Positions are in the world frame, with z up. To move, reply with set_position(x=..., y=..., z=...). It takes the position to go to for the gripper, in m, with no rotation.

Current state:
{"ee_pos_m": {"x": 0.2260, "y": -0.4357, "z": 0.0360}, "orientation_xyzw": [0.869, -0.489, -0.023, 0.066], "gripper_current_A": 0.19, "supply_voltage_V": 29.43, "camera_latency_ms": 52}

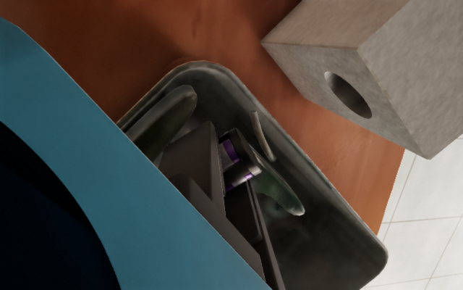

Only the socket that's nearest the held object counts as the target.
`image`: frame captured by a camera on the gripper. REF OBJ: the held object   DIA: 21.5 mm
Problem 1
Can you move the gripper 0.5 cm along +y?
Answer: set_position(x=0.2260, y=-0.4307, z=0.0360)
